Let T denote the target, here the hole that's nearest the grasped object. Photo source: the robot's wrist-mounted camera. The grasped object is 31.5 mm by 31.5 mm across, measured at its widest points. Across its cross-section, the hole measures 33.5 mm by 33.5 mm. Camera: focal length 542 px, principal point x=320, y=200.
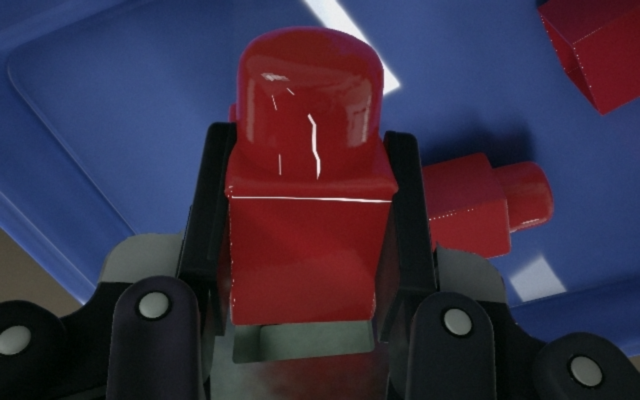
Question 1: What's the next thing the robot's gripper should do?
Swing the grasped object's rear end 10° left, pivoting on its leading end. Turn it 4° clockwise, as seen from its rear end. Then slide it straight in.
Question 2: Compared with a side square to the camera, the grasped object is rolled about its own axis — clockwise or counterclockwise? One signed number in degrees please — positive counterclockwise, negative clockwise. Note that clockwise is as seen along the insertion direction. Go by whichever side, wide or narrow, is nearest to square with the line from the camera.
7
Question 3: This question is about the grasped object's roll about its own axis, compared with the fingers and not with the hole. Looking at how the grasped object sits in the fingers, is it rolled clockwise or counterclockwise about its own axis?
Counterclockwise
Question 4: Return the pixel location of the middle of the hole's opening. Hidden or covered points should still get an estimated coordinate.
x=302, y=301
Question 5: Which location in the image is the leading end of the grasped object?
x=298, y=271
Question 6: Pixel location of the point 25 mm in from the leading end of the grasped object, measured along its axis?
x=303, y=189
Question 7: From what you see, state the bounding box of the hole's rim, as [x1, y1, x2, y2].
[231, 248, 375, 364]
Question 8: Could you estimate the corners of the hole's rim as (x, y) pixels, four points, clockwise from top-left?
x=242, y=259, x=361, y=248, x=375, y=351, x=231, y=364
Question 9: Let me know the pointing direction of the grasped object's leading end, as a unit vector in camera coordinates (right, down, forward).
[-0.07, 0.78, 0.63]
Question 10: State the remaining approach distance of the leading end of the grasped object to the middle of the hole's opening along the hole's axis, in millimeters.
11.4 mm
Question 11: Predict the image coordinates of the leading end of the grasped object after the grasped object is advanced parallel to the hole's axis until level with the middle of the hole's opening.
x=304, y=301
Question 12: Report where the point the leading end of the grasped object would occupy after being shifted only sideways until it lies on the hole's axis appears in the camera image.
x=296, y=270
